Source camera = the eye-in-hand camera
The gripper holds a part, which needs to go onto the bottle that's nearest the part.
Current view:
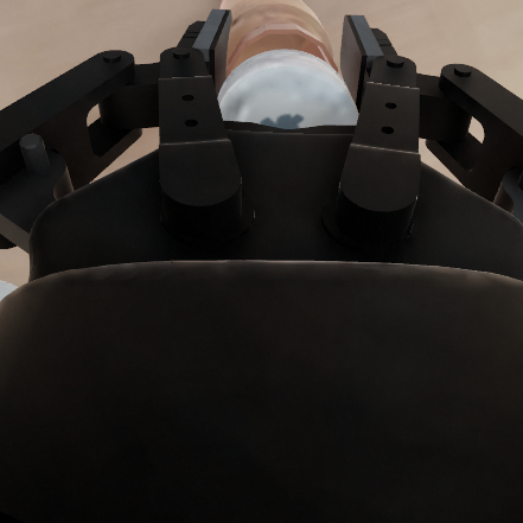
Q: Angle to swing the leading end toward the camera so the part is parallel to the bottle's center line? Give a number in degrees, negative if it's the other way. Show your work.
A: If it were straight, the part would be seen about 20° from end-on
It's seen about 18° from end-on
Its back end leans 20 - 18 = 2° toward the camera, so its leading end points away from the camera
Answer: 2
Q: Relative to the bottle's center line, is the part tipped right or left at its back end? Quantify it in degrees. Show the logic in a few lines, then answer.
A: Leading end at (284, 115)
10 mm back along its center line: (285, 126)
If it were straight, that would be at (286, 127)
The difference has a component of 1.3 px left
At about 3.64 px/mm, that's 1.3 / 3.64 = 0.4 mm
Its back end leans asin(0.4 / 10) = 2° that way, so its leading end points right
Answer: Left, 2°
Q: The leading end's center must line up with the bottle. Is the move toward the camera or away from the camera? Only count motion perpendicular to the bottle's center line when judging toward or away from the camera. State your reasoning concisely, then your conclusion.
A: Leading end at (284, 115), bottle at (282, 84)
Gap along the axis ≈ 4.8 mm
Pushed straight on, it lands at (283, 110)
Its miss has a component of 25.6 px away from the camera
Scale that way ≈ 3.06 px/mm
Offset = 25.6 / 3.06 = 8.4 mm
Answer: Toward
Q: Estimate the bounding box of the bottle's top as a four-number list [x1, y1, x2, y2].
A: [225, 28, 338, 135]
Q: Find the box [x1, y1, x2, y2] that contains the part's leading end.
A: [215, 48, 351, 175]
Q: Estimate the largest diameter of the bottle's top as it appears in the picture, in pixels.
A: 114 px
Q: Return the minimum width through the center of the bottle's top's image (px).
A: 107 px
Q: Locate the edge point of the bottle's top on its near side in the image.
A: (270, 28)
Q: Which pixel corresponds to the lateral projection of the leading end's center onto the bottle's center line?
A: (283, 88)
